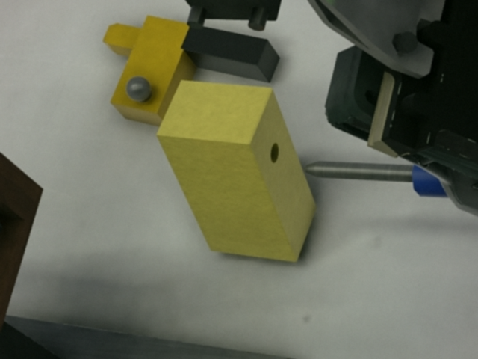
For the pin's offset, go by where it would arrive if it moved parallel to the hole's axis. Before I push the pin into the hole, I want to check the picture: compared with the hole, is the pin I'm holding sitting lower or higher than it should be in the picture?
lower
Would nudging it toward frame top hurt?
No
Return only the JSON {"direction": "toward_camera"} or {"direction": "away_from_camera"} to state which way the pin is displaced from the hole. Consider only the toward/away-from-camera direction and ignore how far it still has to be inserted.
{"direction": "toward_camera"}
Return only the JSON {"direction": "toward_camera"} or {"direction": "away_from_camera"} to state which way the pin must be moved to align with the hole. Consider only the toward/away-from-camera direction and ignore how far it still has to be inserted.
{"direction": "away_from_camera"}
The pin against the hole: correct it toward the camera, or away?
away
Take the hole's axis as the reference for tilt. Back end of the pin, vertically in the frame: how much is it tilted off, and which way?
3°, up
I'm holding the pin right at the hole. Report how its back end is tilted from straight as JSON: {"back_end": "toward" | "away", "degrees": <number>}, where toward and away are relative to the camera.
{"back_end": "toward", "degrees": 6}
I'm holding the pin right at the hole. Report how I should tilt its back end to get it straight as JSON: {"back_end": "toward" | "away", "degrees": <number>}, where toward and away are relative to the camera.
{"back_end": "away", "degrees": 6}
